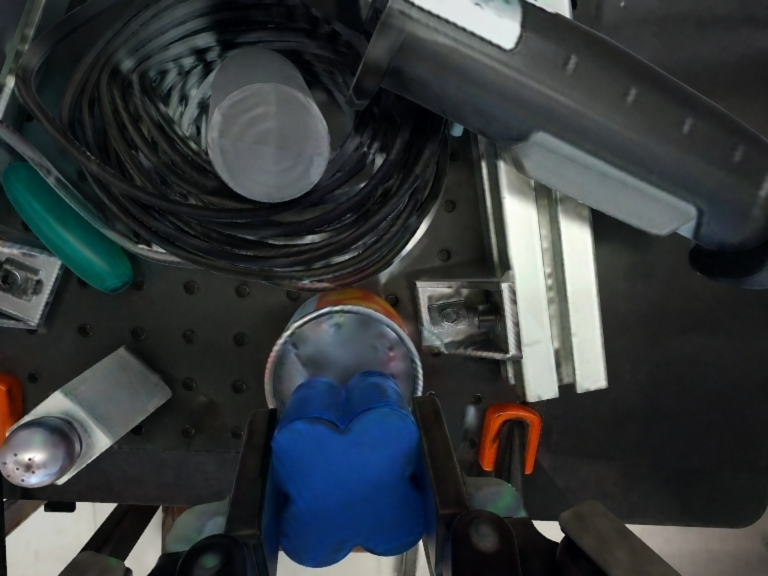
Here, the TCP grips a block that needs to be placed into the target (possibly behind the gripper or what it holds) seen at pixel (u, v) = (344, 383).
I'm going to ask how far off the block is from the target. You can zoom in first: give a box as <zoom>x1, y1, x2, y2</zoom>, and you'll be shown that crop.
<zoom>190, 200, 490, 500</zoom>
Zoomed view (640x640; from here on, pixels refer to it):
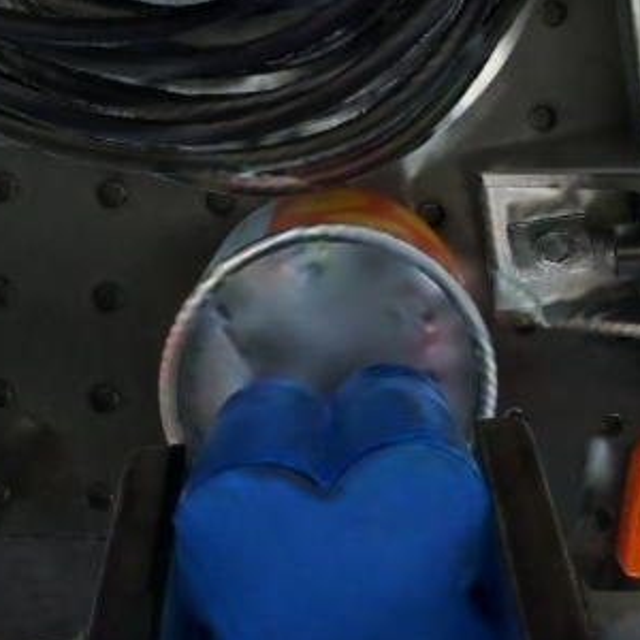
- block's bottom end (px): [338, 490]
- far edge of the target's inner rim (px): [329, 532]
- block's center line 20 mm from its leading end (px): [339, 543]
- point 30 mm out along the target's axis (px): [329, 455]
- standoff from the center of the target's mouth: 0.0413 m
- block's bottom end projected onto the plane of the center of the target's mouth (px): [337, 394]

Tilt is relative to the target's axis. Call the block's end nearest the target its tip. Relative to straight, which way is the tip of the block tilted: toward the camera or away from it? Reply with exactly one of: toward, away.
away

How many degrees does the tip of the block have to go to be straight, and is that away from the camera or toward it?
6°, toward the camera

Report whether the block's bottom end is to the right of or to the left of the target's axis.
right
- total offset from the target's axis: 0.0016 m
